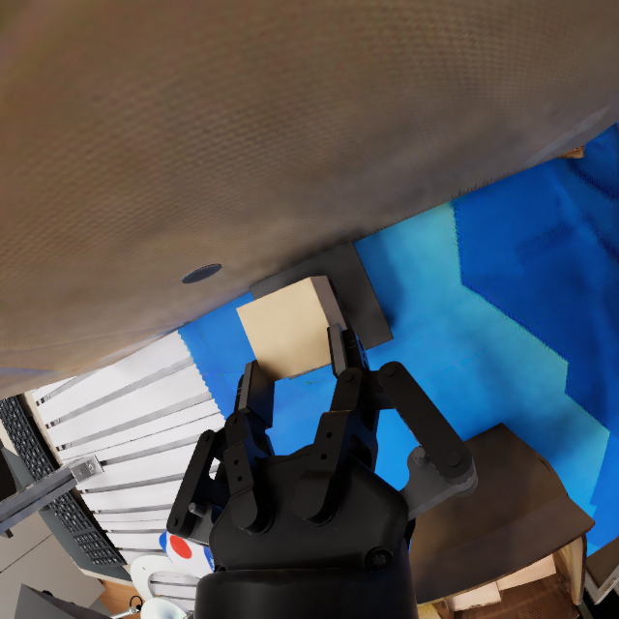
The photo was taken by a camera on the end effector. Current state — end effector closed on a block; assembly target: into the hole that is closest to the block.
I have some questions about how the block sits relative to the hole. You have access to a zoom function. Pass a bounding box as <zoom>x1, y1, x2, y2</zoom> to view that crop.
<zoom>230, 240, 410, 420</zoom>
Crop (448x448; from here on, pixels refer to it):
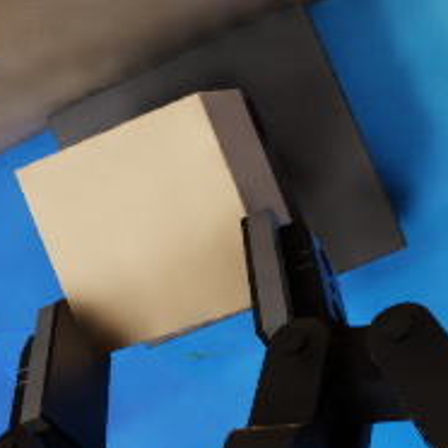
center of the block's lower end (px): (192, 200)
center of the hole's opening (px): (209, 204)
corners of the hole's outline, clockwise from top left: (105, 161), (251, 97), (315, 248), (168, 307)
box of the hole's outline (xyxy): [105, 97, 315, 307]
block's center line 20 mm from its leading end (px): (174, 211)
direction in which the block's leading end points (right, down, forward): [0.23, -0.12, 0.97]
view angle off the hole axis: 11 degrees
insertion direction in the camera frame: [0.17, -0.07, 0.98]
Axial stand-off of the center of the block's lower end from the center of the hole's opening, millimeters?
Hard to tell from nearly end-on: roughly 1 to 27 mm. A side view would help.
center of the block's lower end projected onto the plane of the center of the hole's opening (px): (203, 193)
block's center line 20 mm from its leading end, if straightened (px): (179, 208)
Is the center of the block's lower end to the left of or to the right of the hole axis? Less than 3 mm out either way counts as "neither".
neither
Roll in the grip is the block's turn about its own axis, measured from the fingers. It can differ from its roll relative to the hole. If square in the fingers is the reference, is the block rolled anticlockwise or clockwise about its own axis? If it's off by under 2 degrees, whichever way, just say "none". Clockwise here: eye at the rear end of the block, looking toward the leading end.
clockwise
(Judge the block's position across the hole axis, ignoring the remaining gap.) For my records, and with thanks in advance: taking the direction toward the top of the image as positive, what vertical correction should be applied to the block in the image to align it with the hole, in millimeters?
-3.3 mm
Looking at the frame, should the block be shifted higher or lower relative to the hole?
Lower
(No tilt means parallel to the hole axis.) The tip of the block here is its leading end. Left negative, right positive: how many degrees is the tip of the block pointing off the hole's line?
4°
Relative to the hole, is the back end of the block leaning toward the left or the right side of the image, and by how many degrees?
Toward the left side, 4 degrees
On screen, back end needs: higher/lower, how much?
Higher, 2°
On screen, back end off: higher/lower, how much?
Lower, 2°
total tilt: 4 degrees
